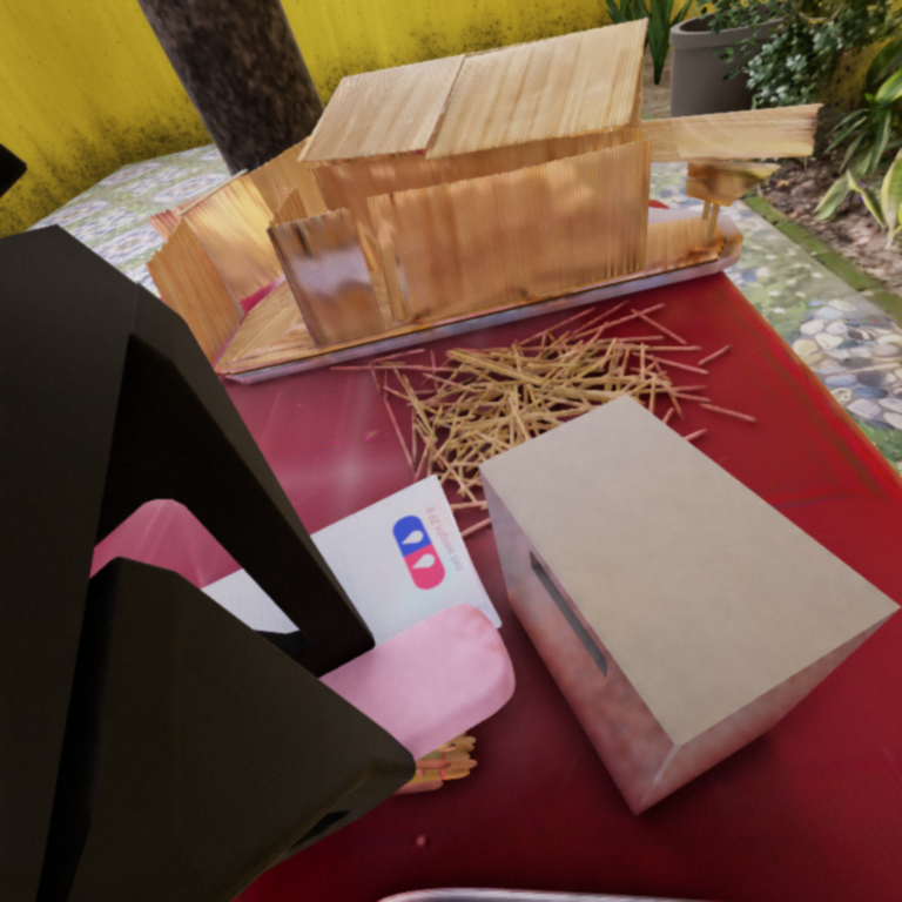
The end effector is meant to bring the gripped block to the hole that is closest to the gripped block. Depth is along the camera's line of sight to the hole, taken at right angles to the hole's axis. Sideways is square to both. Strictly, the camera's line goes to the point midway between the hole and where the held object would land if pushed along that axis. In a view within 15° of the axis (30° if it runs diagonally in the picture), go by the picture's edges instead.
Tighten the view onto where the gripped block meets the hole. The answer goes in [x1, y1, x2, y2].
[270, 420, 620, 770]
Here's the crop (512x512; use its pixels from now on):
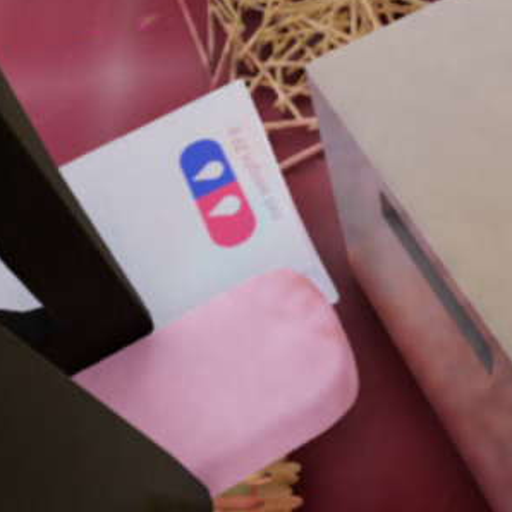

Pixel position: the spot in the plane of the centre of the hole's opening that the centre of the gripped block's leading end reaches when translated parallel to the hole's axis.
[408, 278]

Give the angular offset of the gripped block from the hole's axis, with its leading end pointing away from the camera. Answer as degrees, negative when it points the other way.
-1

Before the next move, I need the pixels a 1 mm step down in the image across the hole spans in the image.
8.5

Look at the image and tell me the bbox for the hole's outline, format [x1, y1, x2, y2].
[377, 184, 494, 378]

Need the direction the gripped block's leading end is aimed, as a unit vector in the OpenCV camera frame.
[0.89, -0.44, 0.14]

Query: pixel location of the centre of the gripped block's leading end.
[337, 317]

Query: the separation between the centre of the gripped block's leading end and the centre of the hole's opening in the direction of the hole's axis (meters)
0.0119 m

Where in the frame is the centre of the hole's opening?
[430, 275]

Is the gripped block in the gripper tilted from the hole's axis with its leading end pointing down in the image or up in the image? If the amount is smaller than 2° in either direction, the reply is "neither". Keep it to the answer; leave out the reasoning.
neither

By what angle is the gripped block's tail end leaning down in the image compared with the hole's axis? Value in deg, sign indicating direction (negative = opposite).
+1

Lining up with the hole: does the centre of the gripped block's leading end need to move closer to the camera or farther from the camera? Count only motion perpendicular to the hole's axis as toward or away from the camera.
Closer

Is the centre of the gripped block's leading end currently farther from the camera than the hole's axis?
Yes

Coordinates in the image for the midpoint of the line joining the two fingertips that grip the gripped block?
[144, 430]

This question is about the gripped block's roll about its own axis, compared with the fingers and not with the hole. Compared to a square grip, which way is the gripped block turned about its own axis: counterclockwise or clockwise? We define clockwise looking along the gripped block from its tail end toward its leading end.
Counterclockwise

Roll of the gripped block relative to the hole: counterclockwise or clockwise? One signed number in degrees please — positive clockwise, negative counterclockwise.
-14

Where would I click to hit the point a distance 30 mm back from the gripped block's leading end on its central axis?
[147, 425]
